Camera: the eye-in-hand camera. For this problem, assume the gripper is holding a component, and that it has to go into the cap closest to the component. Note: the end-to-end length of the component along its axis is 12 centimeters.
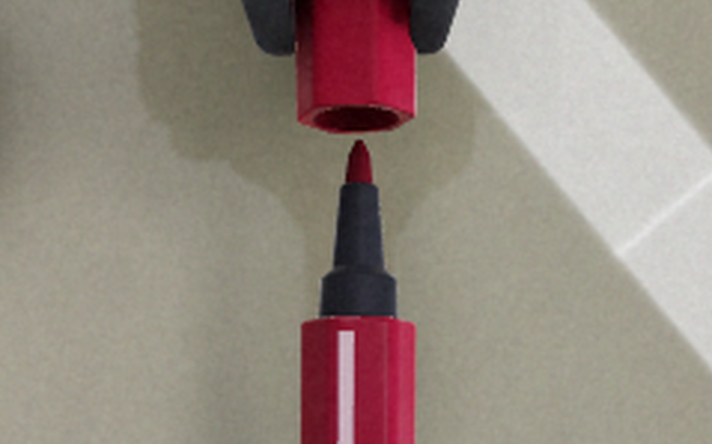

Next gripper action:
It's lined up and straight, so push it straight in.

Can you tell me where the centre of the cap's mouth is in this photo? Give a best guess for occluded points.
[356, 119]

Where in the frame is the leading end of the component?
[359, 139]

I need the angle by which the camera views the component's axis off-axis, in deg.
75 degrees

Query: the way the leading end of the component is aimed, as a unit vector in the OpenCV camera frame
[0.01, -1.00, 0.01]

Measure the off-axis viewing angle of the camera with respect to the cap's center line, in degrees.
74 degrees

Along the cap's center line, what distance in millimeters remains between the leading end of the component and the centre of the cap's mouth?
2.0 mm

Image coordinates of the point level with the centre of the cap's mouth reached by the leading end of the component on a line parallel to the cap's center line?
[359, 118]
